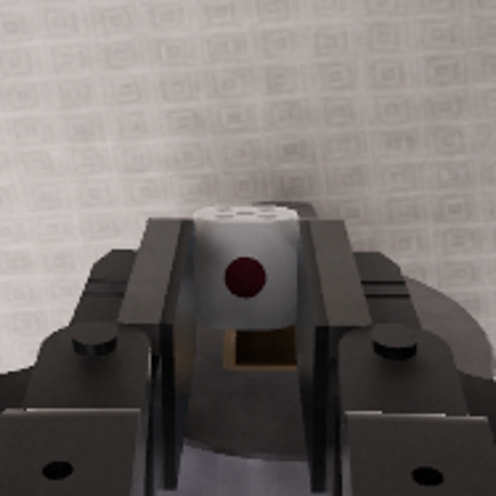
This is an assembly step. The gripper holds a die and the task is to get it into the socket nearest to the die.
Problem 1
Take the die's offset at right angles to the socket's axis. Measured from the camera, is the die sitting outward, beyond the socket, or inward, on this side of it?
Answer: Inward
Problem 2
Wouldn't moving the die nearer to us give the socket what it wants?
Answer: No
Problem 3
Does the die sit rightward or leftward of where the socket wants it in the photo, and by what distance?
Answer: Leftward, 6.9 mm
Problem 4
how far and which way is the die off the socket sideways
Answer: 6.9 mm left
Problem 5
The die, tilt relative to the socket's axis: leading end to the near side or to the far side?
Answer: near side
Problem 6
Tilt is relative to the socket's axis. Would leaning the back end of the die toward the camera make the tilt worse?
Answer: No
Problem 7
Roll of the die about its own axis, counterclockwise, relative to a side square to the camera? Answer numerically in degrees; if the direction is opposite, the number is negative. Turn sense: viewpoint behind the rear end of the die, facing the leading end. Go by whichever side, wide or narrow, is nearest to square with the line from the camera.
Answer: -1
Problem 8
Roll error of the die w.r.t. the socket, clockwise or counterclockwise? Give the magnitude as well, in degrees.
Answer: 0°
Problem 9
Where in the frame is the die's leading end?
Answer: [246, 317]
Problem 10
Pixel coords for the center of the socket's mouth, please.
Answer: [289, 338]
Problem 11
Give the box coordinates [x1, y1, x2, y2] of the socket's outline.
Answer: [230, 312, 350, 366]
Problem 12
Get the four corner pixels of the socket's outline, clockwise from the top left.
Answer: [233, 312], [341, 312], [350, 366], [230, 366]
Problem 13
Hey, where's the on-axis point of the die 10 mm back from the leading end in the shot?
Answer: [245, 254]
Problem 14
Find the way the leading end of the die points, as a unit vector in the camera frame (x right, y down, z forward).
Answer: [0.01, 1.00, 0.08]
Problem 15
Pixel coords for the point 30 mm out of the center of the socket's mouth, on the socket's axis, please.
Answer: [288, 166]
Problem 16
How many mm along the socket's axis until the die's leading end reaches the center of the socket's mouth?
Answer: 8.1 mm
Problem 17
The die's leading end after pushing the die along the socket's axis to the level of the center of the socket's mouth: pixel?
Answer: [246, 363]
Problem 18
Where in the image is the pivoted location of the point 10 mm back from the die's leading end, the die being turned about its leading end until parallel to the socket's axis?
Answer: [245, 258]
